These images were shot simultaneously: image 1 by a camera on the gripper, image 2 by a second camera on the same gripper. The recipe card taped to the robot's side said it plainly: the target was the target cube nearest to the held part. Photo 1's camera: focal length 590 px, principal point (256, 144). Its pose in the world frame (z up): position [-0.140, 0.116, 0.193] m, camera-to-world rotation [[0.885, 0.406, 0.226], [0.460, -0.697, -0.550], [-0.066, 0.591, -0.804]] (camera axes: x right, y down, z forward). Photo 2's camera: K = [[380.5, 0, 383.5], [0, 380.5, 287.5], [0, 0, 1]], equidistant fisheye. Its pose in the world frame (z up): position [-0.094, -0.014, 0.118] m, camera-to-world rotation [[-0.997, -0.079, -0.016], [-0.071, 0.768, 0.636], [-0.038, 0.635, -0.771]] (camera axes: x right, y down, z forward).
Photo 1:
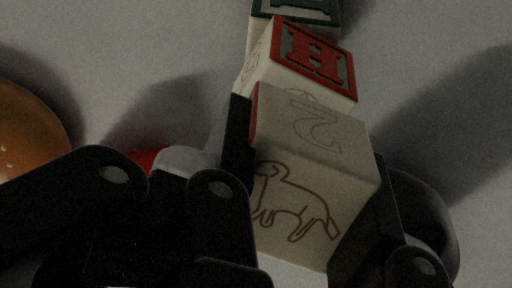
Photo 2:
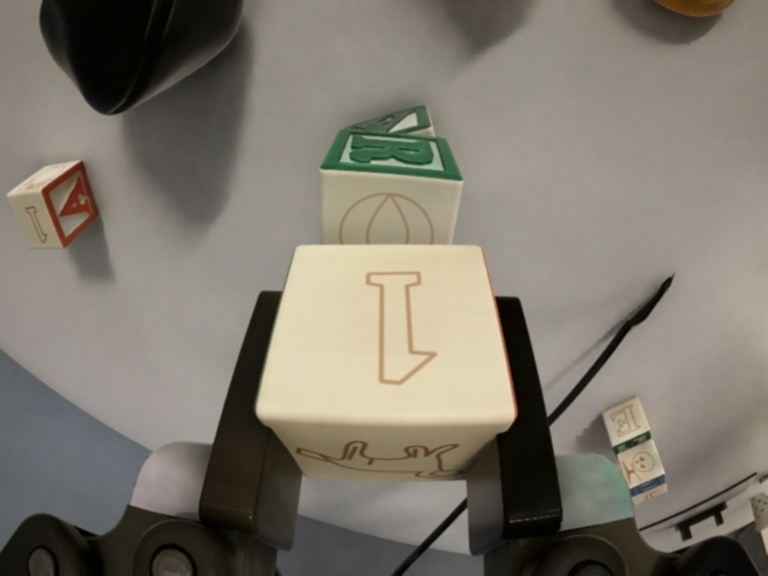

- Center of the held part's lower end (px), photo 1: (289, 145)
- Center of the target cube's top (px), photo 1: (289, 119)
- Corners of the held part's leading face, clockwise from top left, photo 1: (257, 76), (366, 120), (317, 205), (215, 168)
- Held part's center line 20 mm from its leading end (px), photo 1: (291, 185)
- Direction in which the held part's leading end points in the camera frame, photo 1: [0.02, -0.48, 0.88]
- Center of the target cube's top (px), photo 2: (386, 236)
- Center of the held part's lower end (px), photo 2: (389, 301)
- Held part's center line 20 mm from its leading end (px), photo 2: (386, 398)
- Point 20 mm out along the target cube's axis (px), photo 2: (382, 296)
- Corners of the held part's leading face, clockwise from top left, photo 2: (293, 241), (483, 241), (460, 345), (319, 344)
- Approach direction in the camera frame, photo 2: [0.04, -0.64, 0.77]
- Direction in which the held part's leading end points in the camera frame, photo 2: [0.03, -0.74, 0.68]
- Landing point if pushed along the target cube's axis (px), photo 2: (391, 249)
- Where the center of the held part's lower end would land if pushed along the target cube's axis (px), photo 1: (290, 109)
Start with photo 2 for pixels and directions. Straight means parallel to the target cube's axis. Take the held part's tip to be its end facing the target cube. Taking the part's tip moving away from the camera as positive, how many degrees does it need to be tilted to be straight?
8°
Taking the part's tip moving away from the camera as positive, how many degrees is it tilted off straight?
-8°
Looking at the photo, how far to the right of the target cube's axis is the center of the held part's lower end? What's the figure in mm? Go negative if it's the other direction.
1
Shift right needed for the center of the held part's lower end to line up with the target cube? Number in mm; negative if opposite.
-1
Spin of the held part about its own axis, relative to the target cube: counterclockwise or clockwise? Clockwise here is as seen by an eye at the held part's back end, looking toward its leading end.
Counterclockwise
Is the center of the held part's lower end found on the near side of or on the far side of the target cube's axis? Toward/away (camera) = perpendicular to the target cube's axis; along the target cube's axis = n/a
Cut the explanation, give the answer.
Far side
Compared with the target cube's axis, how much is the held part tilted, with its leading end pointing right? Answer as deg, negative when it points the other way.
-1
